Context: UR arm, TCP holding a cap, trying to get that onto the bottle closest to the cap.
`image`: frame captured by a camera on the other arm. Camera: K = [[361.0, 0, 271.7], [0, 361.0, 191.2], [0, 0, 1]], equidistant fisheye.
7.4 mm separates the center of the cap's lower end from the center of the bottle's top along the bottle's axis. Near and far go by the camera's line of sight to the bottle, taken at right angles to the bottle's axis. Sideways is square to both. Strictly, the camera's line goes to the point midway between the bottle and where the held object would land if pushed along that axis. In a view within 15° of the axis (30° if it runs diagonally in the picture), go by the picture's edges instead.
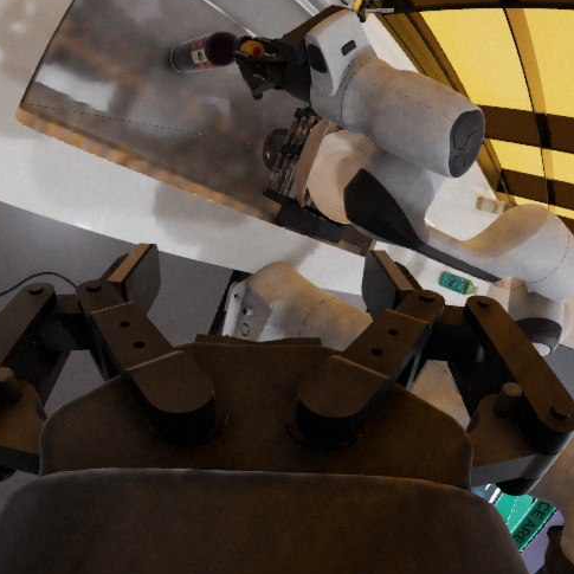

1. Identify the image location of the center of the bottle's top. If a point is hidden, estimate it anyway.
[247, 43]
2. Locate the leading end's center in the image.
[249, 51]
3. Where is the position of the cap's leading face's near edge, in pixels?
[240, 53]
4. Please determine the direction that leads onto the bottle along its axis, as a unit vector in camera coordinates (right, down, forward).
[-0.63, -0.21, 0.75]
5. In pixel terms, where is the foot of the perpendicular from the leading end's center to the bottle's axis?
[250, 43]
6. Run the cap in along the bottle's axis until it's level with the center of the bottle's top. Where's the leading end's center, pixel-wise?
[246, 51]
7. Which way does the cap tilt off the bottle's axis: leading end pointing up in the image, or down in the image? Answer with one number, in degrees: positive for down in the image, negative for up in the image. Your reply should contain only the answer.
-7.2
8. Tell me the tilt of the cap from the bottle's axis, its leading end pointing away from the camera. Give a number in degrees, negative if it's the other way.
+5.7
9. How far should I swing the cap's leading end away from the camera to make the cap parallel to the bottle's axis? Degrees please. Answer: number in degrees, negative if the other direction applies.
-5.7
